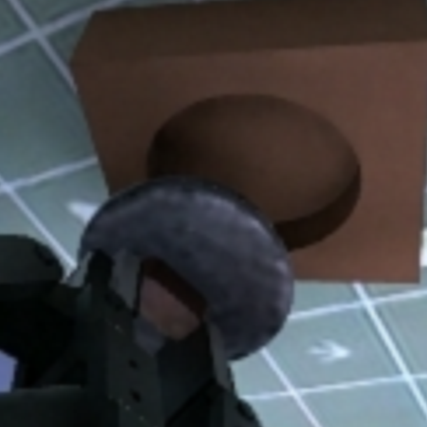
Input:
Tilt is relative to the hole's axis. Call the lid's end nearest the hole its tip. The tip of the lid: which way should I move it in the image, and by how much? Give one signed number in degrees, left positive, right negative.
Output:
4.9°
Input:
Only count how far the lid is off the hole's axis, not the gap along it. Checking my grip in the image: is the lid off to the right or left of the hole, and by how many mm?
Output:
Left, 13 mm
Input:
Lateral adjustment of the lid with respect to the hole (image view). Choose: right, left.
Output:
Right
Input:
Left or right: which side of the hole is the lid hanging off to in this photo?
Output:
left
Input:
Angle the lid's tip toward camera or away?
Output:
toward
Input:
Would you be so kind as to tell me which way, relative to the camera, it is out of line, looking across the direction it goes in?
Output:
Away from the camera
